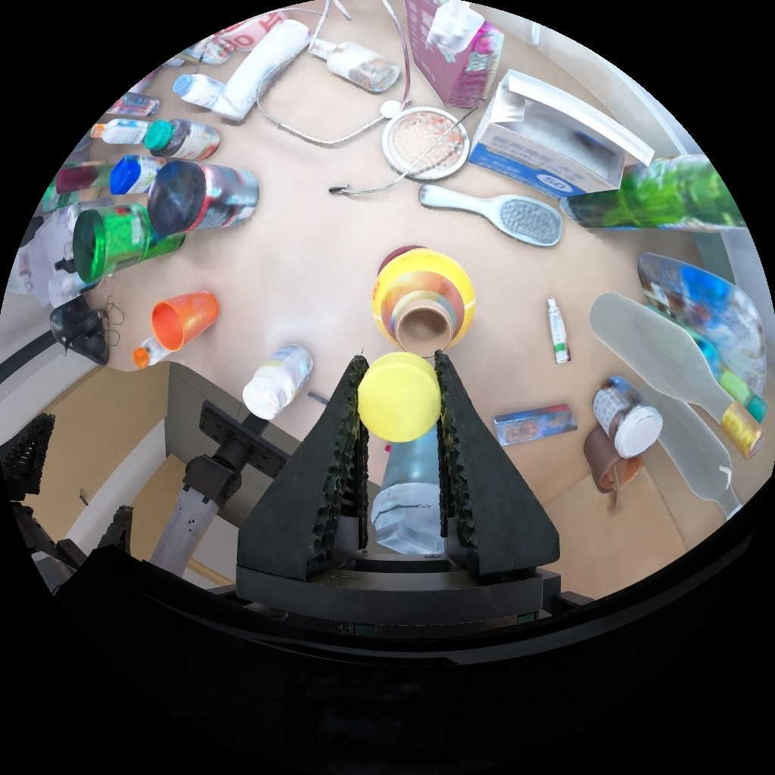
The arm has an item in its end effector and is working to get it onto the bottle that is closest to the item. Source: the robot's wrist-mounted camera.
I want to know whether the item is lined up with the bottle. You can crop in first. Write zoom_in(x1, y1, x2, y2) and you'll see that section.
zoom_in(230, 250, 450, 470)
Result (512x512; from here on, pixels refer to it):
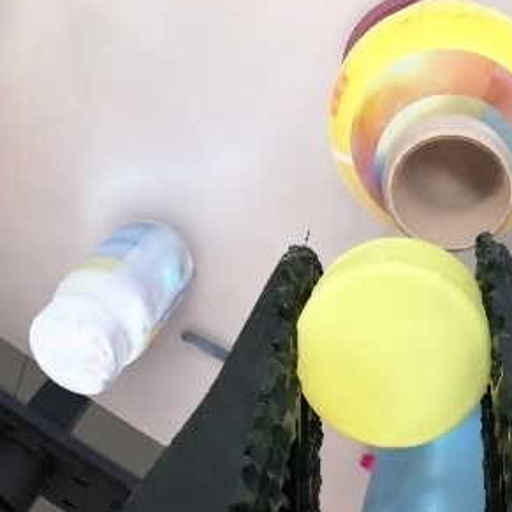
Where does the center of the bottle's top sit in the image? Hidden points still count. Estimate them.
(450, 193)
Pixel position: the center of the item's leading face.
(398, 325)
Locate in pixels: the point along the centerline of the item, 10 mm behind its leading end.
(394, 346)
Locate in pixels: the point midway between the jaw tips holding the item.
(395, 261)
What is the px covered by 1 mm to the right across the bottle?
5.2
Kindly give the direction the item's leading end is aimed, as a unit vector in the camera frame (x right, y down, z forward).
[0.11, -0.32, 0.94]
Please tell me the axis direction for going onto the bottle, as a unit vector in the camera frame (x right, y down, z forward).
[0.12, -0.51, 0.85]
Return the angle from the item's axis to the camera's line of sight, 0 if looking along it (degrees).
19
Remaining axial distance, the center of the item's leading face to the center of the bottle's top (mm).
24 mm
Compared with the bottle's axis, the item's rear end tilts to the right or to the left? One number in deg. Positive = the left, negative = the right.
0
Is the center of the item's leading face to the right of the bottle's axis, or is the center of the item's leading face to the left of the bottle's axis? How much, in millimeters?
7 mm left
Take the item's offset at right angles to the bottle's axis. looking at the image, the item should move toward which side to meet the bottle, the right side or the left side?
the right side
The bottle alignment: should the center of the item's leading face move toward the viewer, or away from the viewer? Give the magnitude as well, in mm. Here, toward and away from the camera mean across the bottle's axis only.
16 mm toward
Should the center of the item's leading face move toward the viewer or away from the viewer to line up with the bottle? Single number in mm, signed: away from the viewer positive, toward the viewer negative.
-16
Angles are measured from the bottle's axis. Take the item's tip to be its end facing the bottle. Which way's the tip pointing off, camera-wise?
Away from the camera.
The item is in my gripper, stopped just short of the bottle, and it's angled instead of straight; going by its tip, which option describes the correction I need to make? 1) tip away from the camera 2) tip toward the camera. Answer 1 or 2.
2
